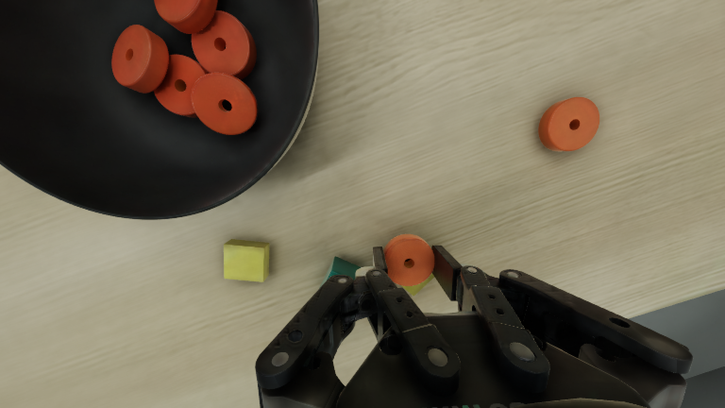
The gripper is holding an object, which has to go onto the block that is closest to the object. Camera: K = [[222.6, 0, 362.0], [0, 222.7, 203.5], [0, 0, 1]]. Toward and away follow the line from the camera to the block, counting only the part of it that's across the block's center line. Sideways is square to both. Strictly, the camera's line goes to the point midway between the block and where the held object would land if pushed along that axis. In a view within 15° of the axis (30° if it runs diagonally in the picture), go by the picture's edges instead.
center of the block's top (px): [414, 272]
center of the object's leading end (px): [406, 256]
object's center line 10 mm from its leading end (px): [409, 263]
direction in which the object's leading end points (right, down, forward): [-0.02, -0.19, 0.98]
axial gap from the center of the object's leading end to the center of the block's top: 3.6 mm
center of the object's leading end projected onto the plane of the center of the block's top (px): [405, 254]
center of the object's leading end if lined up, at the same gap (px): [415, 274]
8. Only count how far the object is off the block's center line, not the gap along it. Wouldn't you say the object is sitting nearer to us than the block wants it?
Yes
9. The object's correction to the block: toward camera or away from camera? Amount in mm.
Away from camera, 16.8 mm.
